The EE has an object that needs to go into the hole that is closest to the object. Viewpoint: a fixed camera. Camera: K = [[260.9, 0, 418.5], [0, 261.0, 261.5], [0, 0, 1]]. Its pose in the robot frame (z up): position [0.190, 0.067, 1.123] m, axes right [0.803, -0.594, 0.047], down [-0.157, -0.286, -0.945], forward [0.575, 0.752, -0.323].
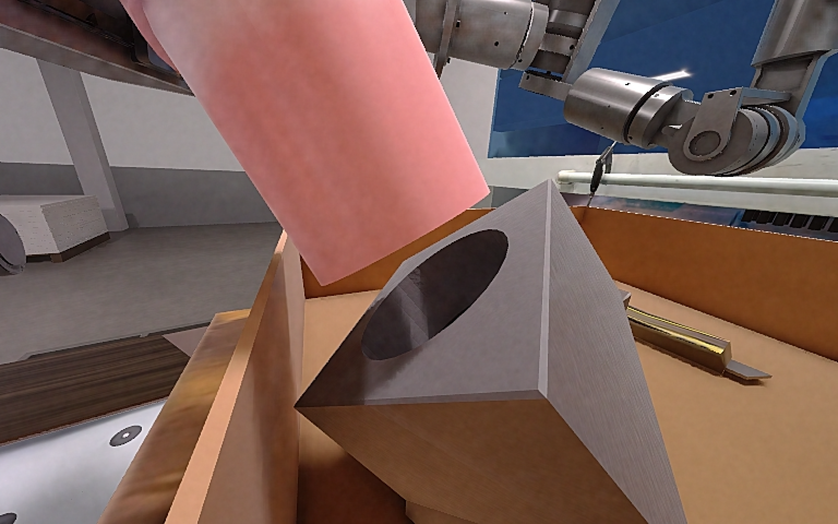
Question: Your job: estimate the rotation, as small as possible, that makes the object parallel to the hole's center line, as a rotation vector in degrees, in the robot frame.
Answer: [-2, -11, 4]
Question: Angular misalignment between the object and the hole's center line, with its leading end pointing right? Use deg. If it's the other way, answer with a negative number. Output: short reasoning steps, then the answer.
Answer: Leading end at (404, 236)
50 mm back along its center line: (308, 64)
If it were straight, that would be at (271, 76)
The difference has a component of 37.6 px right
At about 4.05 px/mm, that's 37.6 / 4.05 = 9.3 mm
Its tail end leans asin(9.3 / 50) = 11° that way, so its leading end points left
Answer: -11
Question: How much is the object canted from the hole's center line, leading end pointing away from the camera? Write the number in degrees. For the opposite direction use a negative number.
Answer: -4
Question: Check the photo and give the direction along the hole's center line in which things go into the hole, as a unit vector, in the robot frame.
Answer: [0.52, -0.40, -0.75]
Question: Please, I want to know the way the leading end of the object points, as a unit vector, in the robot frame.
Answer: [0.35, -0.41, -0.85]
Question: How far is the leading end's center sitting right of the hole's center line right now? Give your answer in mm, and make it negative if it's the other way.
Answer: +3.9
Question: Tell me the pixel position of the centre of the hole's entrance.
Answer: (428, 285)
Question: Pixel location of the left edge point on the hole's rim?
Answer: (360, 342)
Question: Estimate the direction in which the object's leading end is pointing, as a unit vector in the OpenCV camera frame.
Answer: [0.48, 0.86, 0.17]
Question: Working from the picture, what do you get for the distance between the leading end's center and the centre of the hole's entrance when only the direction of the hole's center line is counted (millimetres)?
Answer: 16.4 mm
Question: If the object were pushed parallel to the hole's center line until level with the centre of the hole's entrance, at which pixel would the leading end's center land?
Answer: (439, 278)
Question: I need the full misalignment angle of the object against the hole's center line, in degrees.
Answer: 12°
